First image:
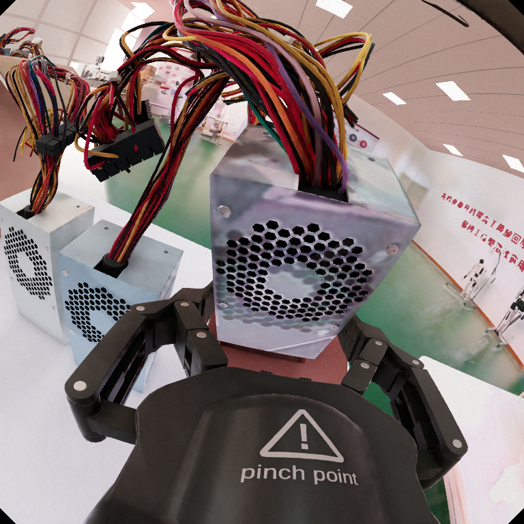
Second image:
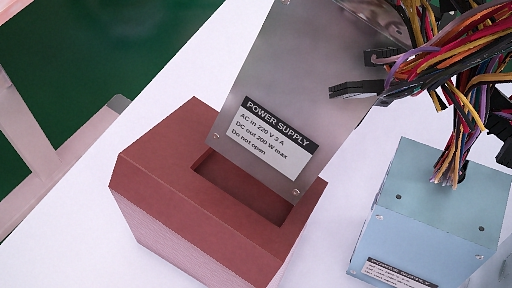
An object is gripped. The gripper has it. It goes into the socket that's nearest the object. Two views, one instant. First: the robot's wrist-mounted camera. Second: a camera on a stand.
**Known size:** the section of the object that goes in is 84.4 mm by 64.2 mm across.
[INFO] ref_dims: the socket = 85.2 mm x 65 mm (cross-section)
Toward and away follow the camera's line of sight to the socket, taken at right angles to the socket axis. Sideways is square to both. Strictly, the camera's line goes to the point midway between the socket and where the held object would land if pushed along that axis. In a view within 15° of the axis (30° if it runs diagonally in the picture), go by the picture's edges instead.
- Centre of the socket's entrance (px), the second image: [251, 176]
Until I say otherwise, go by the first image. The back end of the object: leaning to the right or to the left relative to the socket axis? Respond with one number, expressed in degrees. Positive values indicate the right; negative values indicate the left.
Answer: -4
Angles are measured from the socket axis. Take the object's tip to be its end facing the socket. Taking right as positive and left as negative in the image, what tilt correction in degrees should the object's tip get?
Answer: -4°
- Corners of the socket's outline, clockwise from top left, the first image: [234, 287], [311, 305], [305, 363], [218, 344]
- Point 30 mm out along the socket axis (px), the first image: [274, 312]
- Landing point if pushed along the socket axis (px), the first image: [266, 328]
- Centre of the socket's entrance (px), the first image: [268, 324]
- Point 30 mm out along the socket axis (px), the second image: [265, 151]
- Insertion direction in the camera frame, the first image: [-0.15, 0.57, 0.81]
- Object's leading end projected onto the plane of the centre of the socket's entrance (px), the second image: [253, 174]
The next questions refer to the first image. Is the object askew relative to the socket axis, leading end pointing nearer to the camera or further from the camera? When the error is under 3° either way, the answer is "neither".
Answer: Nearer
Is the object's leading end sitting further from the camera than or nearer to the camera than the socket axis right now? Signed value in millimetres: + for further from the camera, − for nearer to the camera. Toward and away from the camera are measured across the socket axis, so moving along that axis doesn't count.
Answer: -4.3
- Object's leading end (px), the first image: [272, 318]
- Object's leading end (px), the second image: [266, 151]
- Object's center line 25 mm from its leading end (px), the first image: [276, 304]
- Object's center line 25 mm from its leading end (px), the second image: [279, 131]
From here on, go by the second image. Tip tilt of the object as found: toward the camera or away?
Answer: As found, the tip is tilted 5° away from the camera.
